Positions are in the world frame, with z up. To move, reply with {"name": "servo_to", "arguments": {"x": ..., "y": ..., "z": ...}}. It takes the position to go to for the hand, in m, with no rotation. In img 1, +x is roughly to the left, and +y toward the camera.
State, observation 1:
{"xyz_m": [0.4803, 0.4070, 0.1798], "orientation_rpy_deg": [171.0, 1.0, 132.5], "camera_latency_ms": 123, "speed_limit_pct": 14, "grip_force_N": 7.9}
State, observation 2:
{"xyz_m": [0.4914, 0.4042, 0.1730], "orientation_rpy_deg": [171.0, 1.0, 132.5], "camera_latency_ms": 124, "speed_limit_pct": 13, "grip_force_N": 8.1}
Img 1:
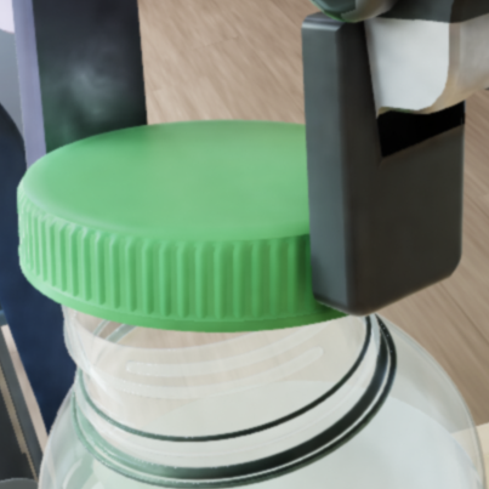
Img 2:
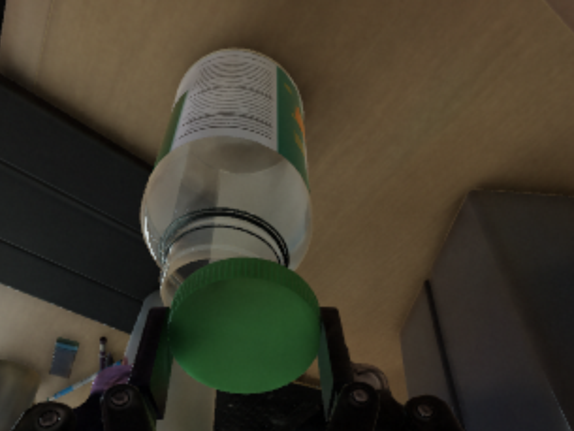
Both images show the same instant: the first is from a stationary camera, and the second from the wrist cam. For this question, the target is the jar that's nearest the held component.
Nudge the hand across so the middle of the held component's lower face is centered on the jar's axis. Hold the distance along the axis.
{"name": "servo_to", "arguments": {"x": 0.4958, "y": 0.3939, "z": 0.1730}}
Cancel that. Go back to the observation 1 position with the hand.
{"name": "servo_to", "arguments": {"x": 0.4803, "y": 0.4070, "z": 0.1798}}
